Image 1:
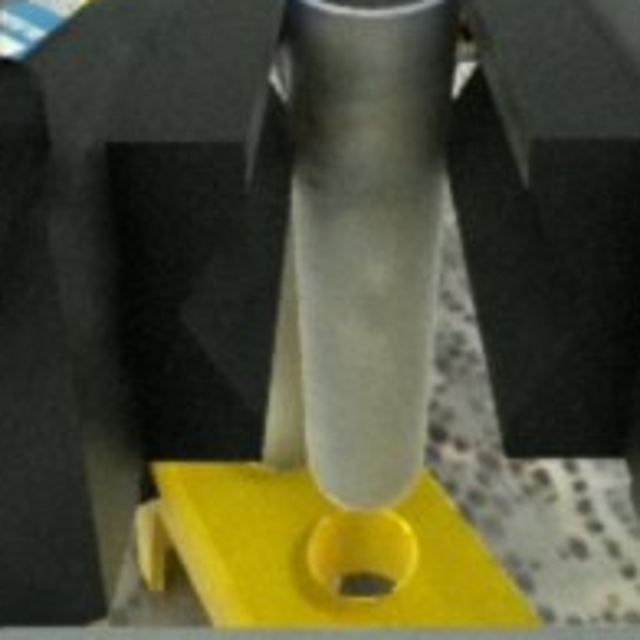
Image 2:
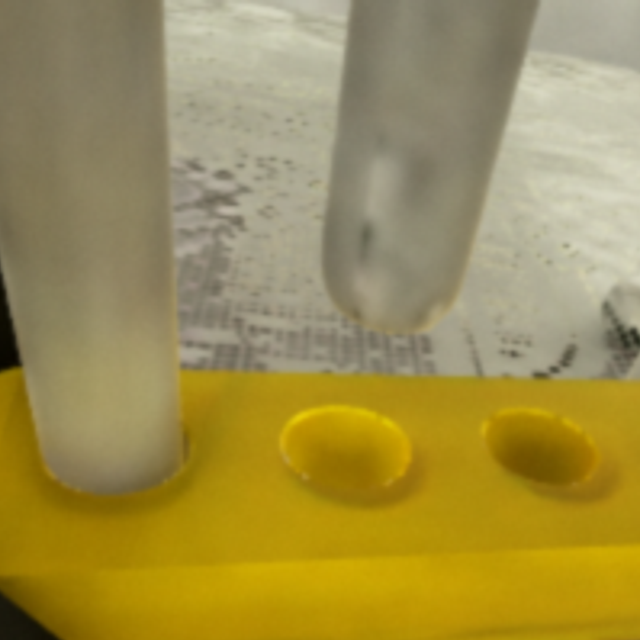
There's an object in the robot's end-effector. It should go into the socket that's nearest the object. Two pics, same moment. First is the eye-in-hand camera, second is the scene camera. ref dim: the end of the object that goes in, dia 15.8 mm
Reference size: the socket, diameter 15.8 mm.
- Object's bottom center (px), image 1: (365, 478)
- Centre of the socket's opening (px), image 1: (362, 550)
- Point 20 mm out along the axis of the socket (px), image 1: (360, 465)
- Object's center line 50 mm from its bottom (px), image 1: (369, 194)
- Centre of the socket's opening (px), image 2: (347, 445)
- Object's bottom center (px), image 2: (384, 311)
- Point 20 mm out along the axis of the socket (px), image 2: (366, 306)
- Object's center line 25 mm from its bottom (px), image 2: (431, 71)
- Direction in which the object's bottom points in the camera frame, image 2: [-0.21, 0.76, 0.61]
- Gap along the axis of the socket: 19.7 mm
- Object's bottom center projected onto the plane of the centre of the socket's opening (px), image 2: (363, 447)
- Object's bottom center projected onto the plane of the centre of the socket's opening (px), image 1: (366, 561)
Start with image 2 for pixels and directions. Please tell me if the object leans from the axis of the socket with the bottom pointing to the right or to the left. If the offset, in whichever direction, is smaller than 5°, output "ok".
ok
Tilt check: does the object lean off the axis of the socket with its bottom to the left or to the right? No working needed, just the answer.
Left
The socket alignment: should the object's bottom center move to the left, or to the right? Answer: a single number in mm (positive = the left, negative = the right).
2.1
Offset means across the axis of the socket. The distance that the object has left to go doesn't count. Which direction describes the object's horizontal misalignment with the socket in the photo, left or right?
Right
